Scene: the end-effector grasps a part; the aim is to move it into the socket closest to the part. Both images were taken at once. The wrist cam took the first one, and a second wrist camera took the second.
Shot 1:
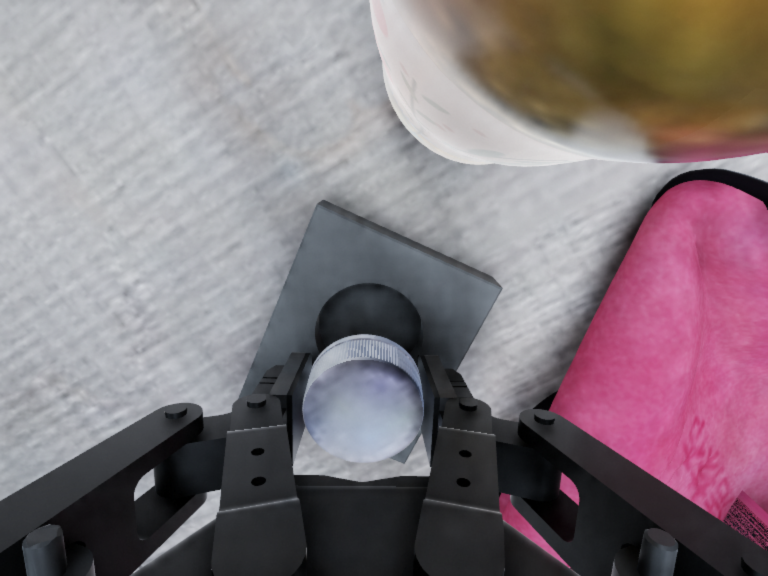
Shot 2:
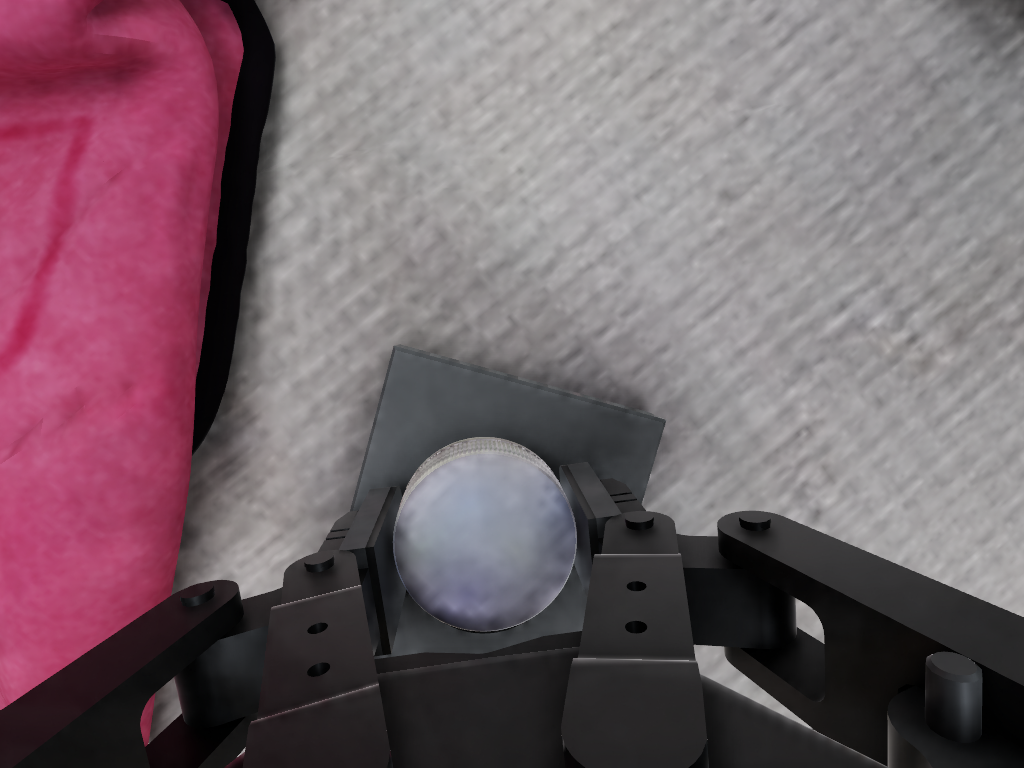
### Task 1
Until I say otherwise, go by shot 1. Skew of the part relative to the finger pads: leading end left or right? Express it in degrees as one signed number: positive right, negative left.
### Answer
1
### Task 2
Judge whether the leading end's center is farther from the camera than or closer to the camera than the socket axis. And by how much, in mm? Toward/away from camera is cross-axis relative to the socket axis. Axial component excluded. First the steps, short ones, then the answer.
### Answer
Shot 1: leading end at (365, 385), socket at (369, 335)
Shot 2: leading end at (484, 519), socket at (486, 558)
Let g be the gap along the axis, d the offset away from shot 1's camera, and s the offset to the right in shot 1
s ≈ 0.2 mm
In shot 1 it looks 17.9 mm out along the axis: 0.39 g + 0.92 d = 17.9
In shot 2 it looks -8.9 mm out along the axis: 0.35 g - 0.93 d - 0.05 s = -8.9
Solving: g = 12.4 mm, d = 14.2 mm
So: Farther, 14.2 mm
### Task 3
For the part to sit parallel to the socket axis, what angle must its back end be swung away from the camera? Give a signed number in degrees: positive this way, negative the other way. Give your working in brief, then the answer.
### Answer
If it were straight, the part would be seen about 30° from end-on
It's seen about 30° from end-on
Its back end leans 30 - 30 = 0°
So: 0
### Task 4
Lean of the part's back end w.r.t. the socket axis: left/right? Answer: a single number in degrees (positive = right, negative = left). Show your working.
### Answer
Leading end at (365, 385)
10 mm back along its center line: (364, 400)
If it were straight, that would be at (363, 400)
The difference has a component of 0.4 px right
At about 2.97 px/mm, that's 0.4 / 2.97 = 0.1 mm
Its back end leans asin(0.1 / 10) = 1° that way, so its leading end points left
So: 1
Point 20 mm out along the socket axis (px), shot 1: (366, 358)
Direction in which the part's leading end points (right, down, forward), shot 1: [-0.01, -0.30, 0.95]
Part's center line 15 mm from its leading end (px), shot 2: (485, 539)
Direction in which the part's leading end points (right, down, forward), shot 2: [-0.07, -0.07, 0.99]
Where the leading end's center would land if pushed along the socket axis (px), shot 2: (482, 505)
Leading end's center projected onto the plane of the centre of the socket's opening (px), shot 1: (366, 369)
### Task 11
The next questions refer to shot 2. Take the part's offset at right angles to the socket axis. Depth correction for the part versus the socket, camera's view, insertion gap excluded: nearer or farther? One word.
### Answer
farther
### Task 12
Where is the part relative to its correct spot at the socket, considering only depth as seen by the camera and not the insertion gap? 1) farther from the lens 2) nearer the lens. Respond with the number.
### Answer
2
